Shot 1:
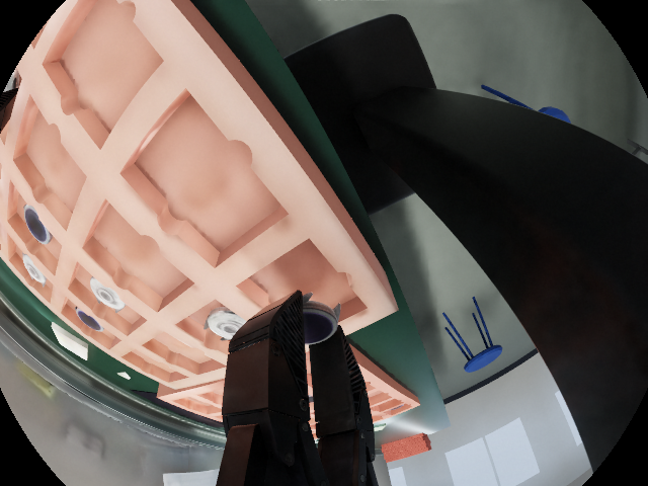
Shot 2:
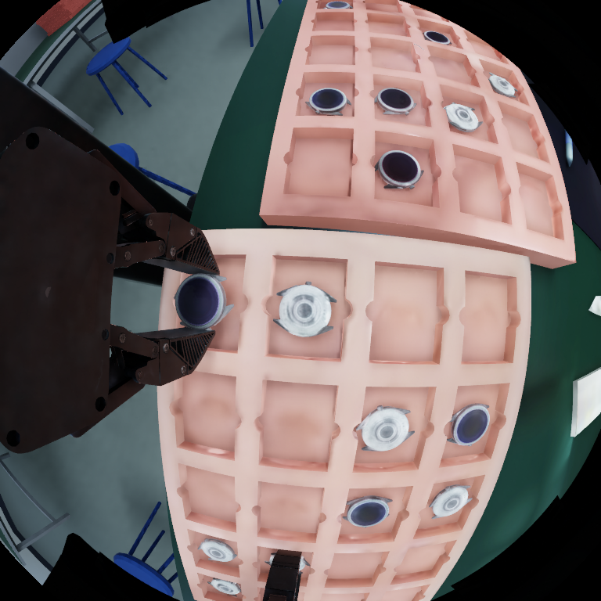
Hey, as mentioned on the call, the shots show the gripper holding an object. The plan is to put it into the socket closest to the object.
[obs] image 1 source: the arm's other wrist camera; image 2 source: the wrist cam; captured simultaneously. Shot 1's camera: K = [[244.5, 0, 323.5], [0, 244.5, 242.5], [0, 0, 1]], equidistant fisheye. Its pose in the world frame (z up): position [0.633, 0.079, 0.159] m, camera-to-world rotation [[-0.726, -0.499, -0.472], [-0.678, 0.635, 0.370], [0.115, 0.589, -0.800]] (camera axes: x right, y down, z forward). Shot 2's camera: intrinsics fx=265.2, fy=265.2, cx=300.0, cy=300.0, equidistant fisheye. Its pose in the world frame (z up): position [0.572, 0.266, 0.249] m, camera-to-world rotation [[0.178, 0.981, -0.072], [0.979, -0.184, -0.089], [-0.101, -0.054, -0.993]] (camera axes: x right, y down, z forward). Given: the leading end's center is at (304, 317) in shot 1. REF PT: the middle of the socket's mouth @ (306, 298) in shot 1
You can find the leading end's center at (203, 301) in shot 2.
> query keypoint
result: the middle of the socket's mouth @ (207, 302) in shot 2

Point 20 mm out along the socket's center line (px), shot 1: (308, 322)
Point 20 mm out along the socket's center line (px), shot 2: (196, 301)
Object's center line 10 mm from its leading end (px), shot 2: (197, 301)
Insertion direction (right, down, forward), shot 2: [0.10, 0.05, 0.99]
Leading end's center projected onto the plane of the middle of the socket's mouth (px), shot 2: (211, 302)
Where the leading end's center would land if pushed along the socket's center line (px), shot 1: (302, 300)
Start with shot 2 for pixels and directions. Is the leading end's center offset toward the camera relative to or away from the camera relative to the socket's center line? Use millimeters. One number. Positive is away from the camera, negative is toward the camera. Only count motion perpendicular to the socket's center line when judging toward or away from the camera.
-3
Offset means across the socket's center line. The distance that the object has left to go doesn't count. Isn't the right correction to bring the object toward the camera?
No
